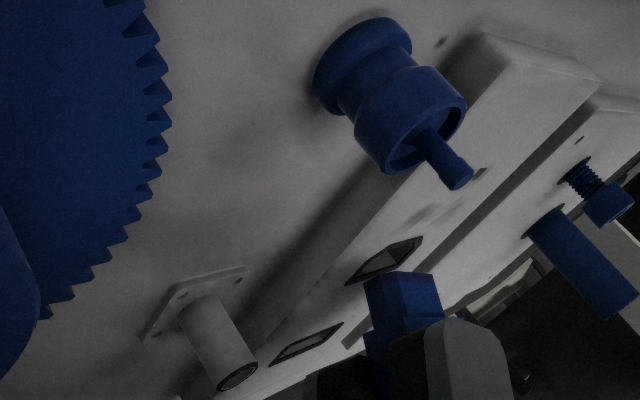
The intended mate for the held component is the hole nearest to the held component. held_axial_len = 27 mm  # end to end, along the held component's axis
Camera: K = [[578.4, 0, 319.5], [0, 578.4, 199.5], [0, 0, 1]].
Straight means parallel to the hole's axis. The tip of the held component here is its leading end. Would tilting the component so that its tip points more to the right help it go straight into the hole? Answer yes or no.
no

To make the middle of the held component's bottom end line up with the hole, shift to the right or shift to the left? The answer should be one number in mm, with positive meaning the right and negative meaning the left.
0.3
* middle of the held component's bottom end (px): [401, 278]
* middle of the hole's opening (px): [388, 259]
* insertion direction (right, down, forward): [-0.55, -0.74, 0.38]
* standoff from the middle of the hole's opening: 5.3 mm
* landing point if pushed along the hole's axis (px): [387, 260]
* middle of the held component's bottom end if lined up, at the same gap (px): [402, 277]
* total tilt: 22.4°
